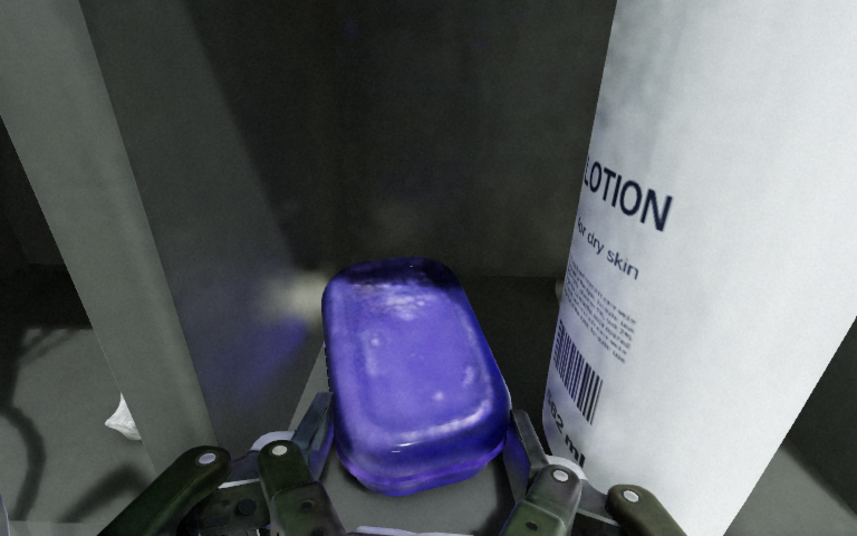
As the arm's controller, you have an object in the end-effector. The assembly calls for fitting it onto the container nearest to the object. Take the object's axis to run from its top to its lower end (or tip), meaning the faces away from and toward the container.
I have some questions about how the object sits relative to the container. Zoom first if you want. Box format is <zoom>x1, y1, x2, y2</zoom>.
<zoom>240, 116, 660, 536</zoom>
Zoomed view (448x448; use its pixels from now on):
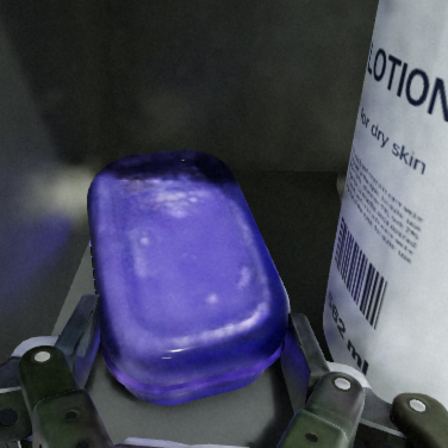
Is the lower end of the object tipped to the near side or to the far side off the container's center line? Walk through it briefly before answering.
Lower end at (179, 247)
10 mm back along its center line: (180, 233)
If it were straight, that would be at (178, 228)
The difference has a component of 3.8 px to the near side
At about 1.45 px/mm, that's 3.8 / 1.45 = 2.6 mm
Its top leans asin(2.6 / 10) = 15° that way, so its lower end points to the far side
So: far side
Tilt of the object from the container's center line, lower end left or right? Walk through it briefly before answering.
Lower end at (179, 247)
10 mm back along its center line: (180, 233)
If it were straight, that would be at (178, 228)
The difference has a component of 1.1 px right
At about 2.41 px/mm, that's 1.1 / 2.41 = 0.5 mm
Its top leans asin(0.5 / 10) = 3° that way, so its lower end points left
So: left
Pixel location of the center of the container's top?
(177, 273)
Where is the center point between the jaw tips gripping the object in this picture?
(192, 315)
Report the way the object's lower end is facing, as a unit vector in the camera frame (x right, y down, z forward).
[-0.07, 0.73, 0.68]
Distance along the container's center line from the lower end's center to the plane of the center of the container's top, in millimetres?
15.1 mm
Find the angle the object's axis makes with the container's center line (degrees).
15
